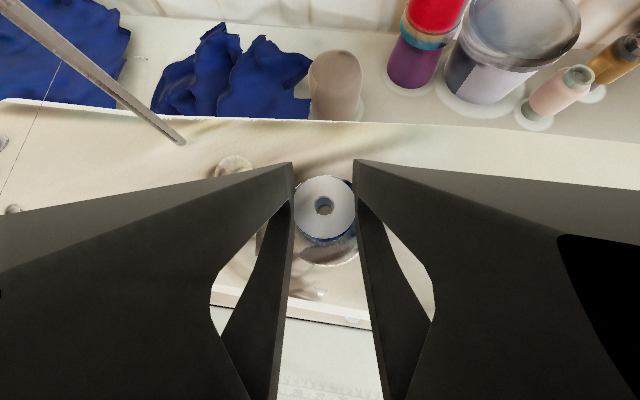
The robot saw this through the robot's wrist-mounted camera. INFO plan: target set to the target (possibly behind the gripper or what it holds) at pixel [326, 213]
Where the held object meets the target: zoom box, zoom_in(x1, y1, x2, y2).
zoom_in(280, 180, 380, 280)
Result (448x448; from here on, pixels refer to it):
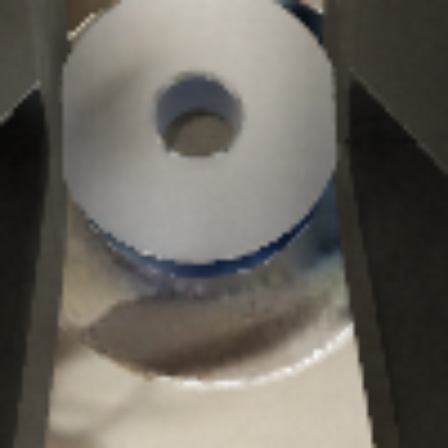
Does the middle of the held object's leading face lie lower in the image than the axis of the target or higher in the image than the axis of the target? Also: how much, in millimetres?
0 mm
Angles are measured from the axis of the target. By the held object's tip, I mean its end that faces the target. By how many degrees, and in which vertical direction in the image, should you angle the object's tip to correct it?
3.9° up
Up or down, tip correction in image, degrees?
Up 3.9°
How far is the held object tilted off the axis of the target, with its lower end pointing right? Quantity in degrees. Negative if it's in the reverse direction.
0.0
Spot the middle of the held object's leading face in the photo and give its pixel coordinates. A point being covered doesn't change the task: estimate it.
[199, 146]
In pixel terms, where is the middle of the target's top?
[208, 151]
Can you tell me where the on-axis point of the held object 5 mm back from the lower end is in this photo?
[197, 129]
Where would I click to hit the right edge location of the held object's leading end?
[332, 145]
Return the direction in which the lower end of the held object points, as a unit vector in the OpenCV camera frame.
[0.04, 0.30, 0.95]
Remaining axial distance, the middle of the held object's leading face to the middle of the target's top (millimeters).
Can't tell exactly from nearly end-on: about 0 to 8 mm. A side view would help.
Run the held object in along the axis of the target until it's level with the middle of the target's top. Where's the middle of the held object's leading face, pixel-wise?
[199, 148]
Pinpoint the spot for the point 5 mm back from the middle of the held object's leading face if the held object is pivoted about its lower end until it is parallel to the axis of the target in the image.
[197, 134]
